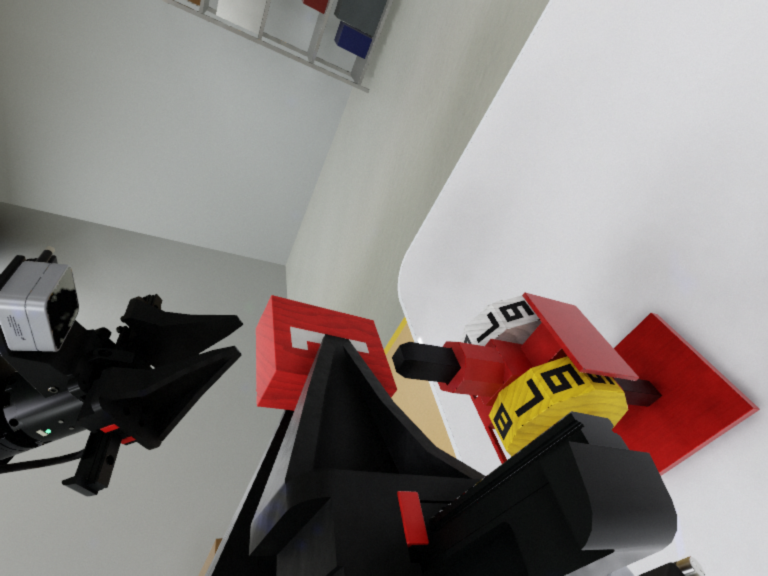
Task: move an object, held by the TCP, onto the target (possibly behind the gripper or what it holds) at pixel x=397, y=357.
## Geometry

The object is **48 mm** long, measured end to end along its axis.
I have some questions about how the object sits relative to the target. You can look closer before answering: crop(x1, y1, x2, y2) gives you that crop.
crop(270, 280, 420, 430)
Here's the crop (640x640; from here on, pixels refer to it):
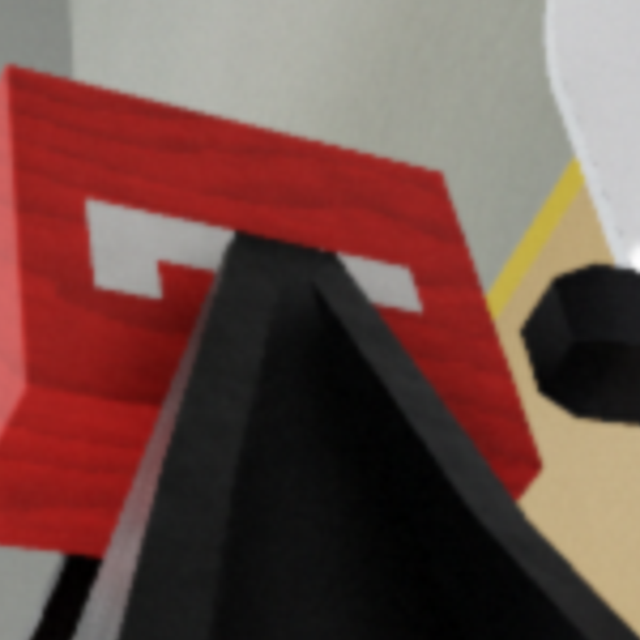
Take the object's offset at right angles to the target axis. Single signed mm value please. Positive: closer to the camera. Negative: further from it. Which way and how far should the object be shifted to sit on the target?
-2
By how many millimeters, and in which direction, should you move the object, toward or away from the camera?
2 mm away from the camera
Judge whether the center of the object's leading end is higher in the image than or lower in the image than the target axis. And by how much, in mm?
Lower, 5 mm
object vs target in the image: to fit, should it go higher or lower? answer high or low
high
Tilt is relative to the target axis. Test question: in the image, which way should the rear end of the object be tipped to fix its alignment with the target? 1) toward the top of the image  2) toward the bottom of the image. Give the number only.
2
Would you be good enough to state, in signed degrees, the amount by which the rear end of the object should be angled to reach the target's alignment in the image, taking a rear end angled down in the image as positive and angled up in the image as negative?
+3°
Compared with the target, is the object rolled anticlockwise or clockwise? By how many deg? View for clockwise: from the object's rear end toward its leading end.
Anticlockwise, 7°
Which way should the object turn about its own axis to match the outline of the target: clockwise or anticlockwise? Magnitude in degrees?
Clockwise, 7°
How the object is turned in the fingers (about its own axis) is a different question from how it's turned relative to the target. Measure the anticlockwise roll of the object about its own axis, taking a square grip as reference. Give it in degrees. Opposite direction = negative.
5
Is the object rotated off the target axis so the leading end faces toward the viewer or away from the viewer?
Away
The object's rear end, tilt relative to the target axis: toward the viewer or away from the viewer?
Toward
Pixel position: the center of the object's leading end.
[445, 370]
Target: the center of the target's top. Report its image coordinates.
[545, 332]
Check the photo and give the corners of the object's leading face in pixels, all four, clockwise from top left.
[443, 170], [546, 468], [447, 597], [364, 292]
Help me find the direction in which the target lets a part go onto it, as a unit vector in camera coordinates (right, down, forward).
[0.88, 0.20, 0.43]
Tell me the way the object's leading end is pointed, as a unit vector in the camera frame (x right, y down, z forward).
[0.84, 0.25, 0.48]
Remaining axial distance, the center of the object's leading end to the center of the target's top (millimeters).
12 mm
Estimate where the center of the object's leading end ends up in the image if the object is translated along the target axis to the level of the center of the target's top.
[549, 383]
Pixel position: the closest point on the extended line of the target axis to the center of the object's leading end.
[443, 318]
